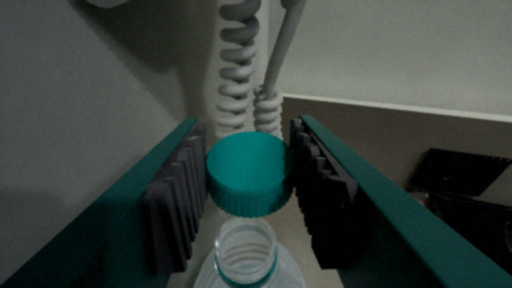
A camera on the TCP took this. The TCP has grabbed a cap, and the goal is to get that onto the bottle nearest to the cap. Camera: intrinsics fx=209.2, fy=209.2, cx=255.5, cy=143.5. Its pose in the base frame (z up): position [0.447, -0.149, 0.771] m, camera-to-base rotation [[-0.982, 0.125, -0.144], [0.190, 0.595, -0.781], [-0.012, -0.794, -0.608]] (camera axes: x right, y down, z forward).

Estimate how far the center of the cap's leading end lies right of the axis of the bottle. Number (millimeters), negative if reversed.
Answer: 3.8
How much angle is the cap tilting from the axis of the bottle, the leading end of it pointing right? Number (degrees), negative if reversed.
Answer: 0
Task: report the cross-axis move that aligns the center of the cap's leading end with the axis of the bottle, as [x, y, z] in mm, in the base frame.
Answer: [4.3, 4.7, 0.0]
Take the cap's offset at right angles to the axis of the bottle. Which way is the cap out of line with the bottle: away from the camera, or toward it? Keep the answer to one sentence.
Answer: It is out of line away from the camera.
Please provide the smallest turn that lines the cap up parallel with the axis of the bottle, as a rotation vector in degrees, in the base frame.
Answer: [1, 0, 0]
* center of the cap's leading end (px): (251, 180)
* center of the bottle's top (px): (245, 239)
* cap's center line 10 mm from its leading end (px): (250, 160)
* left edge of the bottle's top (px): (213, 242)
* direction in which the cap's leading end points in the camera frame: [0.00, 0.78, 0.62]
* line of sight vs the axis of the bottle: 28°
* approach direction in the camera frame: [0.01, 0.79, 0.61]
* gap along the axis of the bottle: 33.3 mm
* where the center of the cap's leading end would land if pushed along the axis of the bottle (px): (252, 228)
